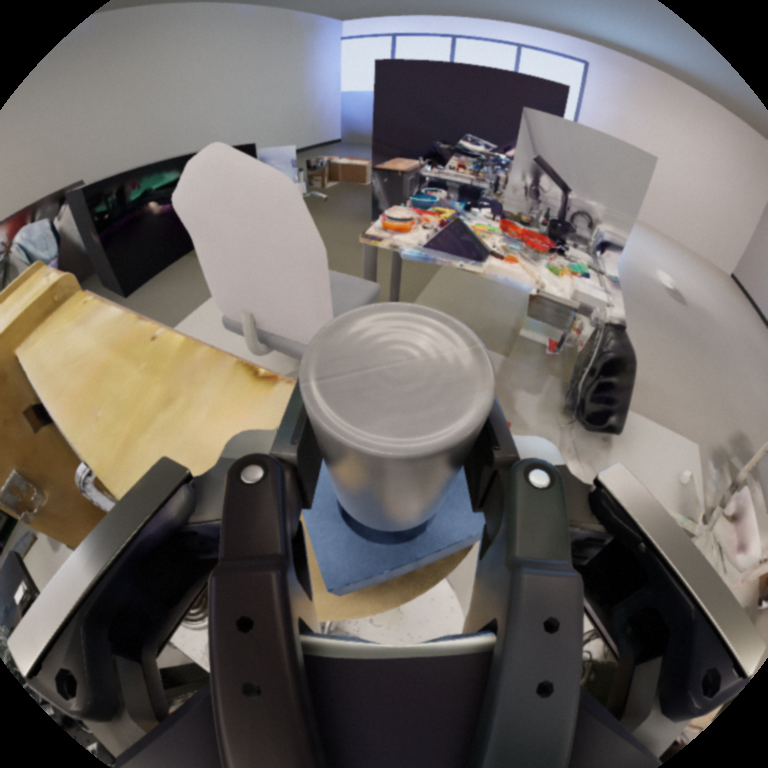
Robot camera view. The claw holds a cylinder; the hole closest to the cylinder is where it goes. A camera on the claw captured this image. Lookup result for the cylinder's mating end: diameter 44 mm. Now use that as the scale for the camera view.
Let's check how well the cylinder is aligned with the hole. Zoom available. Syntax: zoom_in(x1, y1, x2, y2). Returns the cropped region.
zoom_in(190, 290, 540, 640)
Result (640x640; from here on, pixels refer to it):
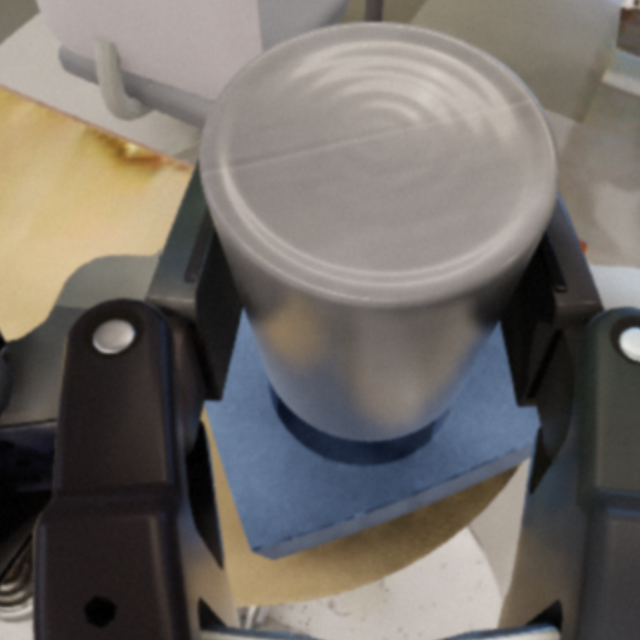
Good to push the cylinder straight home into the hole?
Yes. It's lined up and straight, so slide it straight in.
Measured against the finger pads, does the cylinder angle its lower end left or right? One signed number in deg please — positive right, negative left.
-1
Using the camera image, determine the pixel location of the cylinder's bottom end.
(367, 338)
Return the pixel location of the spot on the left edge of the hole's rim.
(267, 357)
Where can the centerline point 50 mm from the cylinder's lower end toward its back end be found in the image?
(381, 196)
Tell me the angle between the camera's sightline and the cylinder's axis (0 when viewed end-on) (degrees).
22°
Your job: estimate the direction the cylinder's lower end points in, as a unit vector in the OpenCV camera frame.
[-0.02, 0.61, 0.79]
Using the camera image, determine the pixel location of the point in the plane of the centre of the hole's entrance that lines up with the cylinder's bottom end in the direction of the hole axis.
(362, 372)
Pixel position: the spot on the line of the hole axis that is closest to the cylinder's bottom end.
(367, 338)
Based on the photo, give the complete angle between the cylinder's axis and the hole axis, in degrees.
2°
